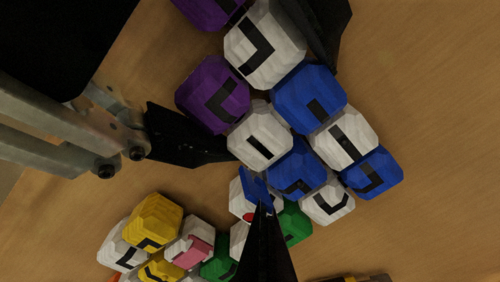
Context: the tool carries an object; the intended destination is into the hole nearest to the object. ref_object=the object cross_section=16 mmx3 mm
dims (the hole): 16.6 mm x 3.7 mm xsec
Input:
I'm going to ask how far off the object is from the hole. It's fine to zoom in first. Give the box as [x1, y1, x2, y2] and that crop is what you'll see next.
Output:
[200, 90, 320, 210]
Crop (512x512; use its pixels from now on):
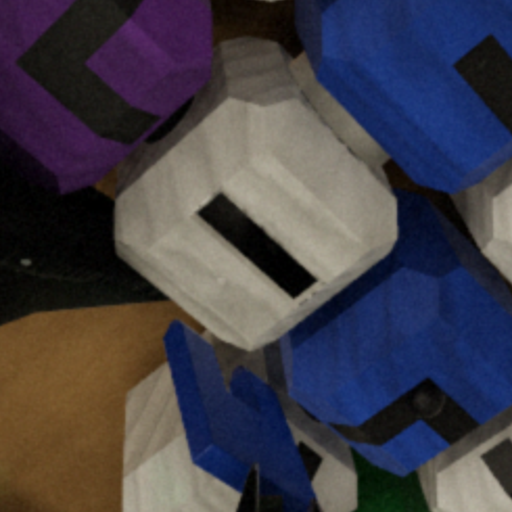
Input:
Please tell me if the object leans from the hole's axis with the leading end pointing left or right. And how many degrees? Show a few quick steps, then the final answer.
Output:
Leading end at x=215, y=351
20 mm back along its center line: x=254, y=474
If it were straight, that would be at x=226, y=480
The difference has a component of 28.6 px right
At about 10.28 px/mm, that's 28.6 / 10.28 = 2.8 mm
Its back end leans asin(2.8 / 20) = 8° that way, so its leading end points left
Answer: 8° left
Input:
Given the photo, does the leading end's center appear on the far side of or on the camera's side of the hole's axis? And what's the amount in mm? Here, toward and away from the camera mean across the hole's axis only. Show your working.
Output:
Leading end at x=215, y=351, hole at x=258, y=249
Gap along the axis ≈ 5.4 mm
Pushed straight in, it lands at x=213, y=323
Its miss has a component of 67.9 px away from the camera
Scale that way ≈ 6.99 px/mm
Offset = 67.9 / 6.99 = 9.7 mm
Answer: 9.7 mm to the far side
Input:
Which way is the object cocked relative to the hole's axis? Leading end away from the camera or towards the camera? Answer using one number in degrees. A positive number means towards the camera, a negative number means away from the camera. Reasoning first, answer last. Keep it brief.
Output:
Leading end at x=215, y=351
20 mm back along its center line: x=254, y=474
If it were straight, that would be at x=226, y=480
The difference has a component of 1.2 px towards the camera
At about 7.46 px/mm, that's 1.2 / 7.46 = 0.2 mm
Its back end leans asin(0.2 / 20) = 1° that way, so its leading end points away from the camera
Answer: -1
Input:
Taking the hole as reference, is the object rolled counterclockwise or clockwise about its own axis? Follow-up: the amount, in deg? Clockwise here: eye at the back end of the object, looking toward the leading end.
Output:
1° counterclockwise
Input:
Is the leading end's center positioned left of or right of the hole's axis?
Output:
left
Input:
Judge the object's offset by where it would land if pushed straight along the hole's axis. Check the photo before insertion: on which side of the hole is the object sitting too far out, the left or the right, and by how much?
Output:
The left, 6.4 mm
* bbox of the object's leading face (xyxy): [163, 312, 265, 388]
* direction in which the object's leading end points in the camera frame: [-0.19, -0.47, 0.86]
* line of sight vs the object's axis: 38°
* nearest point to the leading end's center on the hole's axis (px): x=263, y=275
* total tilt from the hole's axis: 8°
